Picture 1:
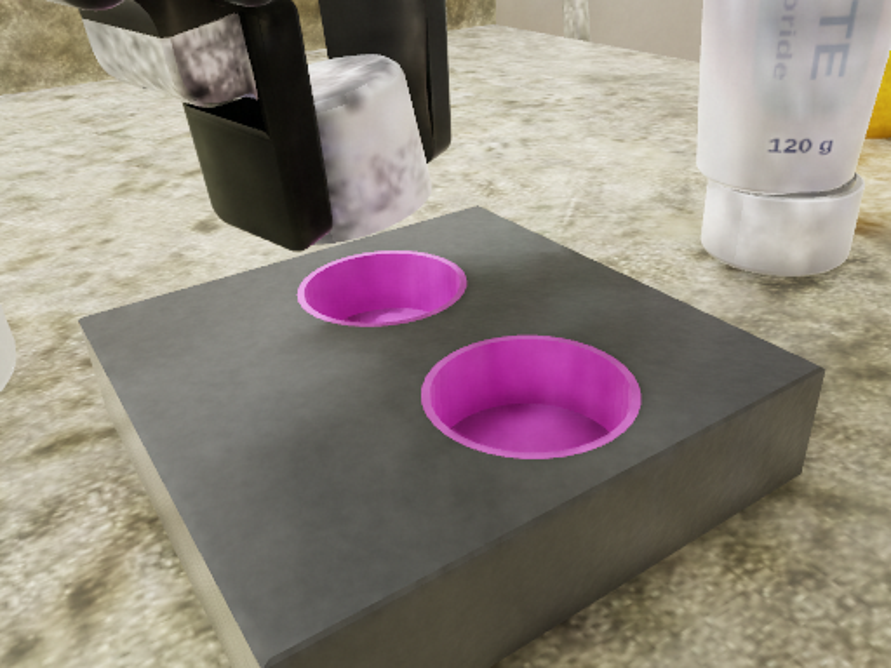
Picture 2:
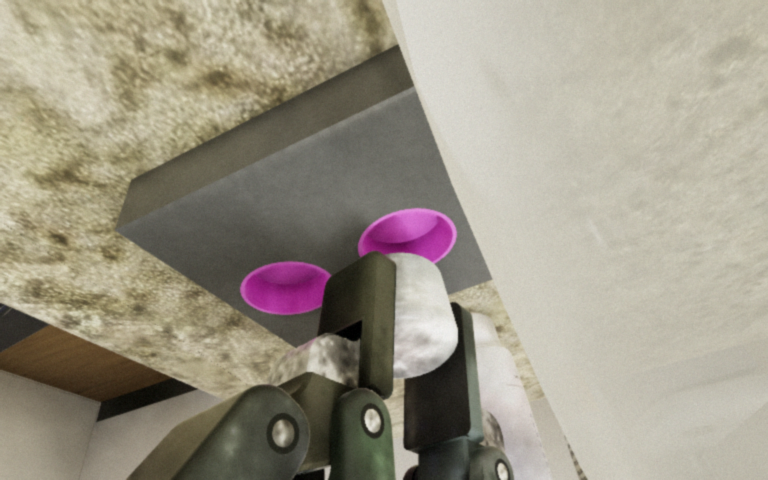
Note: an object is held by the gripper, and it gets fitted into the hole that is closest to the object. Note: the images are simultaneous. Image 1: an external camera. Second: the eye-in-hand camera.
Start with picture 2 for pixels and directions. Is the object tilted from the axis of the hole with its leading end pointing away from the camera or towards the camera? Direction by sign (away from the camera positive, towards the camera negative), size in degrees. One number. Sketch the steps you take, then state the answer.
Leading end at (395, 289)
20 mm back along its center line: (404, 344)
If it were straight, that would be at (407, 351)
The difference has a component of 6.2 px towards the camera
At about 1.67 px/mm, that's 6.2 / 1.67 = 3.7 mm
Its back end leans asin(3.7 / 20) = 11° that way, so its leading end points away from the camera
So: +11

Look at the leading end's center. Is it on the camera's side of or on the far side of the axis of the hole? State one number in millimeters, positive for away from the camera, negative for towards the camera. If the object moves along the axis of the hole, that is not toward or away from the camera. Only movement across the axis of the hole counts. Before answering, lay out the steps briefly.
Picture 2: leading end at (395, 289), hole at (407, 243)
Picture 1: leading end at (353, 204), hole at (382, 285)
Let g be the gap along the axis, d the offset away from picture 2's camera, and s the offset to the right in picture 2
s ≈ -6.9 mm
In picture 2 it looks 12.2 mm out along the axis: 0.78 g + 0.62 d + 0.02 s = 12.2
In picture 1 it looks -3.8 mm across the axis (right is positive): 0.98 d - 0.21 s = -3.8
Solving: g = 20.1 mm, d = -5.4 mm
So: -5.4

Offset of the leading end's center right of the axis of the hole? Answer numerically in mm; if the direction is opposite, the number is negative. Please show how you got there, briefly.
Leading end at (395, 289), hole at (407, 243)
Gap along the axis ≈ 20.0 mm
Pushed straight in, it lands at (385, 238)
Its miss has a component of 20.9 px left
Scale that way ≈ 3.03 px/mm
Offset = 20.9 / 3.03 = 6.9 mm
So: -6.9
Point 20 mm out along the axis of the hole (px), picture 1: (373, 188)
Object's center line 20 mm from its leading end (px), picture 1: (318, 93)
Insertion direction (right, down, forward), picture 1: [0.05, 0.87, 0.50]
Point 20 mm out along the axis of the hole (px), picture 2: (419, 293)
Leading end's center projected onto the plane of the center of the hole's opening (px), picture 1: (364, 305)

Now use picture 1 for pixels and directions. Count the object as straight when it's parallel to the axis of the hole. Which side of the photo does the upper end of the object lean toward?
The left.
